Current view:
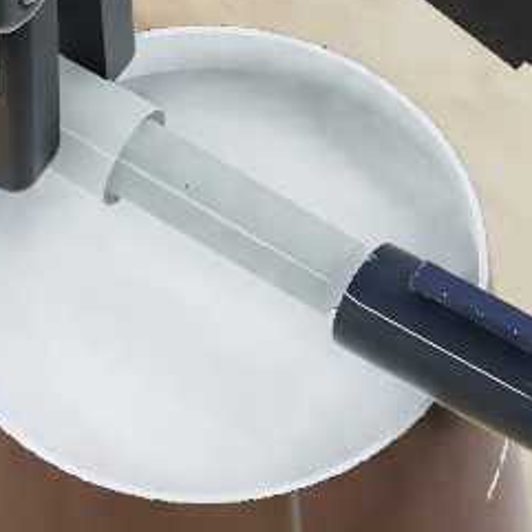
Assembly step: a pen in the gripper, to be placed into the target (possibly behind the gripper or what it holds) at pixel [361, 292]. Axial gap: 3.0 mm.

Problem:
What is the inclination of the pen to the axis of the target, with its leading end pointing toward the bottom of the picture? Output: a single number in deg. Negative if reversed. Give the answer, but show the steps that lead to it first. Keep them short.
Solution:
Leading end at (342, 279)
30 mm back along its center line: (108, 142)
If it were straight, that would be at (108, 151)
The difference has a component of 7.8 px toward the top of the picture
At about 9.29 px/mm, that's 7.8 / 9.29 = 0.8 mm
Its tail end leans asin(0.8 / 30) = 2° that way, so its leading end points toward the bottom of the picture
Answer: 2
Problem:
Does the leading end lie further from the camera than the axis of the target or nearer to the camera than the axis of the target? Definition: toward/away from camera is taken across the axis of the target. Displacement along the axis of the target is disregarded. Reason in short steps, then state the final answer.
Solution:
Leading end at (342, 279), target at (361, 292)
Gap along the axis ≈ 3.0 mm
Pushed straight in, it lands at (366, 292)
Its miss has a component of 4.2 px further from the camera
Scale that way ≈ 2.67 px/mm
Offset = 4.2 / 2.67 = 1.6 mm
Answer: further
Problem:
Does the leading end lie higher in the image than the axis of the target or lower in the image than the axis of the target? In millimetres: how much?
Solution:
0.3 mm higher
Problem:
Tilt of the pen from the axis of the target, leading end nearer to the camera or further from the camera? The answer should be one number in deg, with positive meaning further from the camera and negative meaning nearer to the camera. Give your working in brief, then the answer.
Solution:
Leading end at (342, 279)
30 mm back along its center line: (108, 142)
If it were straight, that would be at (108, 151)
The difference has a component of 4.7 px nearer to the camera
At about 3.03 px/mm, that's 4.7 / 3.03 = 1.6 mm
Its tail end leans asin(1.6 / 30) = 3° that way, so its leading end points further from the camera
Answer: 3
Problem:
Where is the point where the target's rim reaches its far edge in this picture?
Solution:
(373, 299)
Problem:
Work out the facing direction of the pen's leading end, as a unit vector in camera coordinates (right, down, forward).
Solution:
[0.83, 0.49, -0.28]
